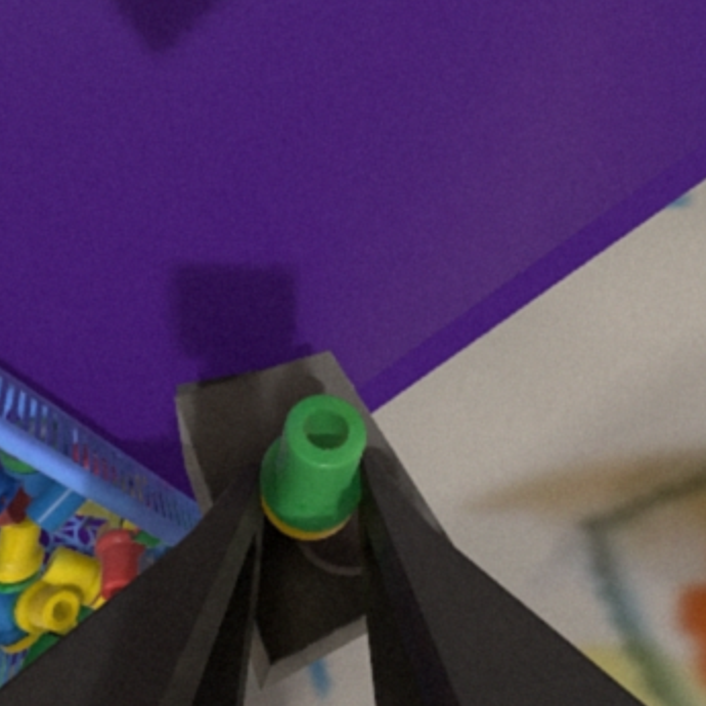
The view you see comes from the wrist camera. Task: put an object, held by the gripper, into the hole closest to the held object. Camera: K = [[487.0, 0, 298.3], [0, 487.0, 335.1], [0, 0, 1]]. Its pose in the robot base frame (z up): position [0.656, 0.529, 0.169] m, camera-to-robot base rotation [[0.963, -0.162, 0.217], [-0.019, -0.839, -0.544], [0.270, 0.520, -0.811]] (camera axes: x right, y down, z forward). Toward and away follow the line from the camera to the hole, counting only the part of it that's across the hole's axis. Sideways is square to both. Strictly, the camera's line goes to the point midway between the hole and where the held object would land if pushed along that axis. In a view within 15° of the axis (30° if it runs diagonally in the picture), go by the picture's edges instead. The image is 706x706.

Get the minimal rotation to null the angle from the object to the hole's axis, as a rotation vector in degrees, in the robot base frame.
[-3, 1, -2]
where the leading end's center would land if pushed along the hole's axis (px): (304, 502)
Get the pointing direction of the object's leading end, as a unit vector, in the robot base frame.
[-0.02, -0.94, -0.34]
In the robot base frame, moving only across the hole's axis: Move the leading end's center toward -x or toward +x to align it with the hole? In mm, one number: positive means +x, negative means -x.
8.3
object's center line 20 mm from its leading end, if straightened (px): (319, 448)
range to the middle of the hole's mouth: 12.6 cm
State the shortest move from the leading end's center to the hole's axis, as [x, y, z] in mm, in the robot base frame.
[8.3, -1.9, 5.1]
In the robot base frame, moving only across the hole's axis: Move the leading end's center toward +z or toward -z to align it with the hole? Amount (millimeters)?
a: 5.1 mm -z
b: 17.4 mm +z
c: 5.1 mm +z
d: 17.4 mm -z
c
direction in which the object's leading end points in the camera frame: [-0.09, 0.61, 0.78]
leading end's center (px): (307, 490)
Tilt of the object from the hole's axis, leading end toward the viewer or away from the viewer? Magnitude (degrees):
away, 4°
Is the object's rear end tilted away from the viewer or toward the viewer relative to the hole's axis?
toward
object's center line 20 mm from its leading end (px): (318, 454)
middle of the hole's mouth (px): (343, 516)
